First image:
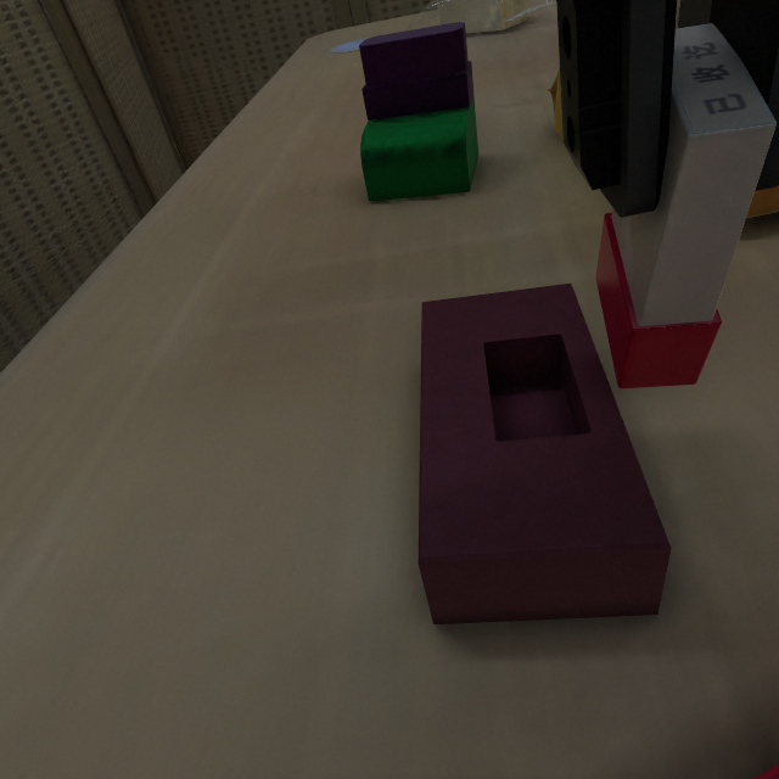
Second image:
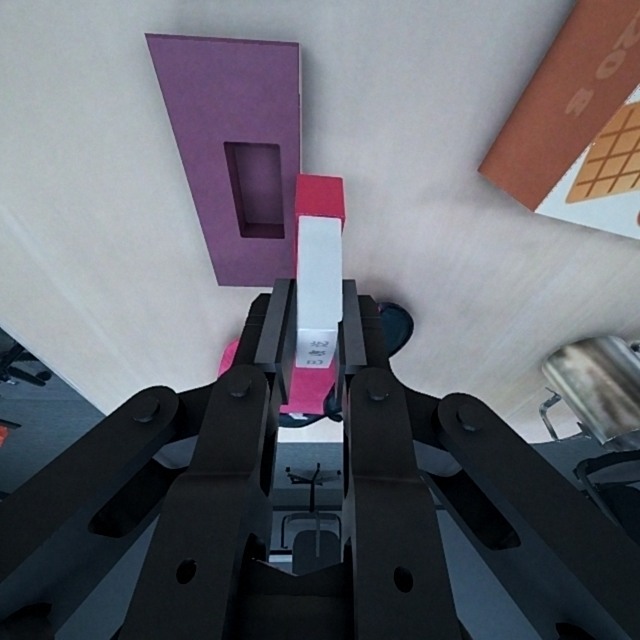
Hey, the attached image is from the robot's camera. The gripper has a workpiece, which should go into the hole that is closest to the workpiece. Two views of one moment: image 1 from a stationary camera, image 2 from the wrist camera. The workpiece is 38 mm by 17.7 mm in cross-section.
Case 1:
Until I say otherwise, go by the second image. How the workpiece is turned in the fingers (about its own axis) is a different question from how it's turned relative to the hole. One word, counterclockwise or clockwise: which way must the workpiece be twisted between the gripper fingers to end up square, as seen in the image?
counterclockwise
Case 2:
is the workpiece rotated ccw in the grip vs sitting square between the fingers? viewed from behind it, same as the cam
no
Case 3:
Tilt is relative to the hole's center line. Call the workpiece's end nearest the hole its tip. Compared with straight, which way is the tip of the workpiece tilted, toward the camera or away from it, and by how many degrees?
Toward the camera, 15°
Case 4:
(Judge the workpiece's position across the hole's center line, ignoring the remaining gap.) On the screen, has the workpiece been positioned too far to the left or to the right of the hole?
It has been positioned too far to the right.
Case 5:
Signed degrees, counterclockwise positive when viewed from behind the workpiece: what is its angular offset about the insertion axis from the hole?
-3
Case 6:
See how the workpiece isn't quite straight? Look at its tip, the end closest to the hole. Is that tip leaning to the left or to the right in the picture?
Left
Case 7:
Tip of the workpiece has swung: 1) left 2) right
1
